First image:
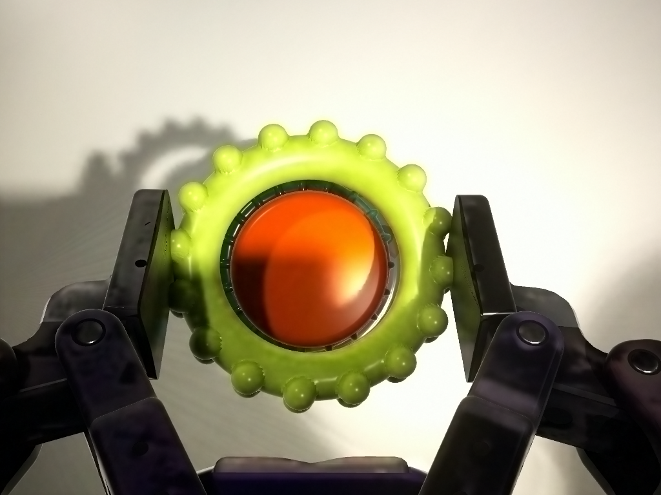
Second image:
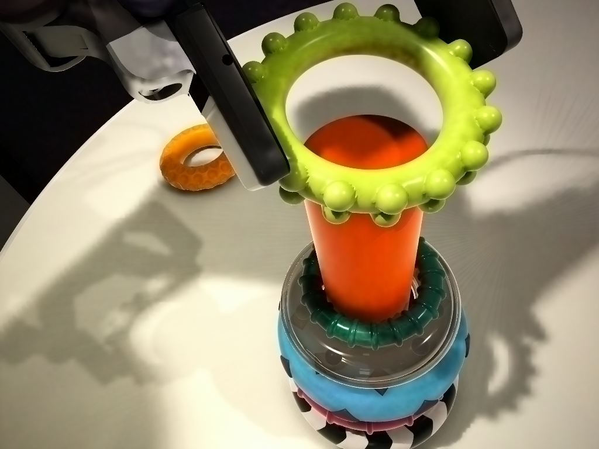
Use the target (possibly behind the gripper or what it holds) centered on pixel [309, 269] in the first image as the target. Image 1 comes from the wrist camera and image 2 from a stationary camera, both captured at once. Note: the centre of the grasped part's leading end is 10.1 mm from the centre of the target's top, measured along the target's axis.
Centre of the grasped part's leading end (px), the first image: (310, 270)
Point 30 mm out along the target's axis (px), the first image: (311, 272)
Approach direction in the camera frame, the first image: [-0.04, 0.00, 1.00]
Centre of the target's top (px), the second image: (361, 151)
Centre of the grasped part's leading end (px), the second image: (360, 124)
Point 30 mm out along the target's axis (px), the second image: (358, 59)
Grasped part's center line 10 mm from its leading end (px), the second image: (365, 99)
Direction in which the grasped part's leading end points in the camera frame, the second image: [0.01, 0.43, 0.90]
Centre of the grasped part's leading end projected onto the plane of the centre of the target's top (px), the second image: (361, 151)
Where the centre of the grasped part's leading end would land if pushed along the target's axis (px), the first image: (309, 269)
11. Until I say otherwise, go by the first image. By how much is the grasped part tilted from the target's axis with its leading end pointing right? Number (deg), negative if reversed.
-1
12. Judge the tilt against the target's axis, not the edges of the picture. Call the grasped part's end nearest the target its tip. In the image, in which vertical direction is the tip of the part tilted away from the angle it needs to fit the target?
Down
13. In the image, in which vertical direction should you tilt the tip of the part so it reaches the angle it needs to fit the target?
Up
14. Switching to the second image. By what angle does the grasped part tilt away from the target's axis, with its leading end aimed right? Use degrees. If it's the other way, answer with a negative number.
-8
